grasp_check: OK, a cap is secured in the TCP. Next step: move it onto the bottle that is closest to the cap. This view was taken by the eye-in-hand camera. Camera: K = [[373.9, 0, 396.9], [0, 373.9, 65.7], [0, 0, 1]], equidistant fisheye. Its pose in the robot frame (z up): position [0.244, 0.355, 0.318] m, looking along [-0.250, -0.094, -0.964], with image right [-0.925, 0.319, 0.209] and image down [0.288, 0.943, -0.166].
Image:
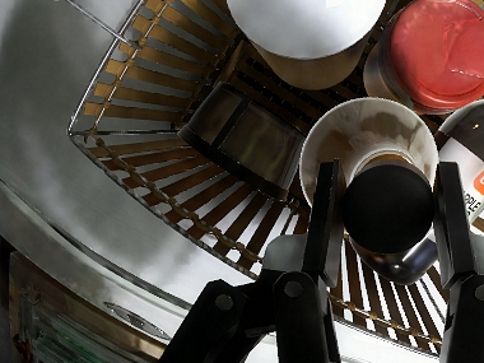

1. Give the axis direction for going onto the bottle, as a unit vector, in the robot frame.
[0.00, 0.00, -1.00]
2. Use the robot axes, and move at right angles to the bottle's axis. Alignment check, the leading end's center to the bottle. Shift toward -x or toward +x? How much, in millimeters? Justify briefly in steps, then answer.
Move to the right ≈ 0.4 mm, along [-0.95, 0.33, 0.00]
Move toward the bottom of the picture ≈ -4.7 mm, along [0.33, 0.95, 0.00]
x: 0.4 × -0.95 + -4.7 × 0.33 = -1.9 mm
So: 1.9 mm -x
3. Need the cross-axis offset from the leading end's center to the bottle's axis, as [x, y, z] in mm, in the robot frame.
[-1.9, -4.3, 0.0]
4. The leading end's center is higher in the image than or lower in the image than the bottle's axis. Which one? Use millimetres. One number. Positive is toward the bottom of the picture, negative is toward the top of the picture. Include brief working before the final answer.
Leading end at [389, 201], bottle at [388, 185]
Gap along the axis ≈ 4.9 mm
Pushed straight on, it lands at [387, 198]
Its miss has a component of 12.9 px toward the bottom of the picture
Scale that way ≈ 2.75 px/mm
Offset = 12.9 / 2.75 = 4.7 mm
So: 4.7
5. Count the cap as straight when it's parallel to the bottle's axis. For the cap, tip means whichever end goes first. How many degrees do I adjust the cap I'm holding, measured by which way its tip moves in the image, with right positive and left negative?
-13°
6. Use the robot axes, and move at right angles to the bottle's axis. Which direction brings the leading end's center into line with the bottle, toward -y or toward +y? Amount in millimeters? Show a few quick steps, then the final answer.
Move to the right ≈ 0.4 mm, along [-0.95, 0.33, 0.00]
Move toward the bottom of the picture ≈ -4.7 mm, along [0.33, 0.95, 0.00]
y: 0.4 × 0.33 + -4.7 × 0.95 = -4.3 mm
So: 4.3 mm -y
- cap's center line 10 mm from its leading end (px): [388, 208]
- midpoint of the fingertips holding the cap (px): [388, 173]
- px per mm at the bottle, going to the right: 2.8
